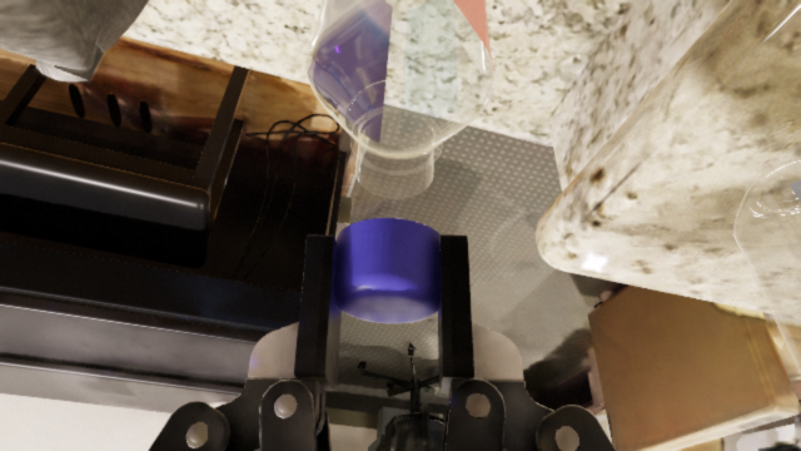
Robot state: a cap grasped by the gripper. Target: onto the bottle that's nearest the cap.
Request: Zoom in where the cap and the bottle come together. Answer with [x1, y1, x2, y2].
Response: [270, 60, 520, 310]
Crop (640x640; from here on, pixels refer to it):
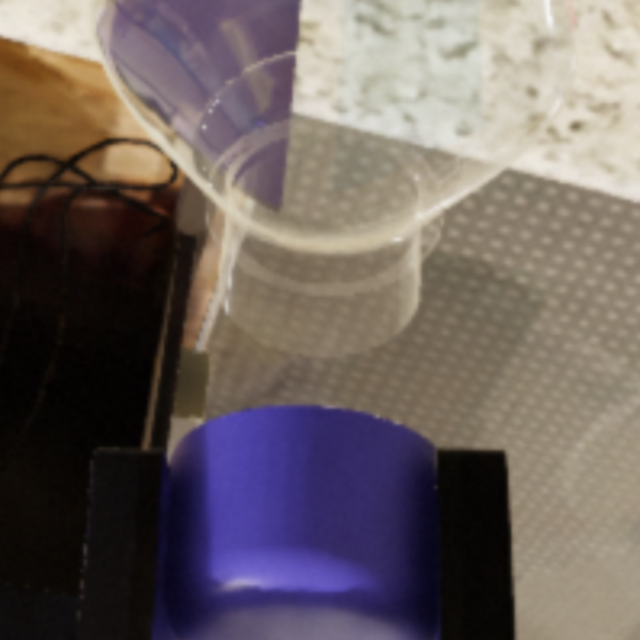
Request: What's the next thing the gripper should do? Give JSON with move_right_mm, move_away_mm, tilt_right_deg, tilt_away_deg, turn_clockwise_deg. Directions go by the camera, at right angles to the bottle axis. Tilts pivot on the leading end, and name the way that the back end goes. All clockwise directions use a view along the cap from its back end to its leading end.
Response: {"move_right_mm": -0.3, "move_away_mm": 1.9, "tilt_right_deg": 0, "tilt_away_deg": -8, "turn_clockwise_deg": 0}
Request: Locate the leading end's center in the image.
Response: x=310, y=471
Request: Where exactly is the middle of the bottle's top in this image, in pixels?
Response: x=318, y=293
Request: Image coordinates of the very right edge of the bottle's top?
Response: x=419, y=299
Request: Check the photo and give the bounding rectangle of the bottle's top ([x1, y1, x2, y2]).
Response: [217, 221, 419, 357]
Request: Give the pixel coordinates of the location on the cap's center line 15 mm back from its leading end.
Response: x=303, y=596
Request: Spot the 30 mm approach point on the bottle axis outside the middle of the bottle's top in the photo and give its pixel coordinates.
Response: x=306, y=492
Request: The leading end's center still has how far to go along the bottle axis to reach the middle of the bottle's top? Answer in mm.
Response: 28 mm
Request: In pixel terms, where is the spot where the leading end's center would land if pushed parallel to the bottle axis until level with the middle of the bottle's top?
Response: x=321, y=283
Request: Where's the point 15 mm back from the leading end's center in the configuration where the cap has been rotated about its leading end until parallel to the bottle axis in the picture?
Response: x=303, y=588
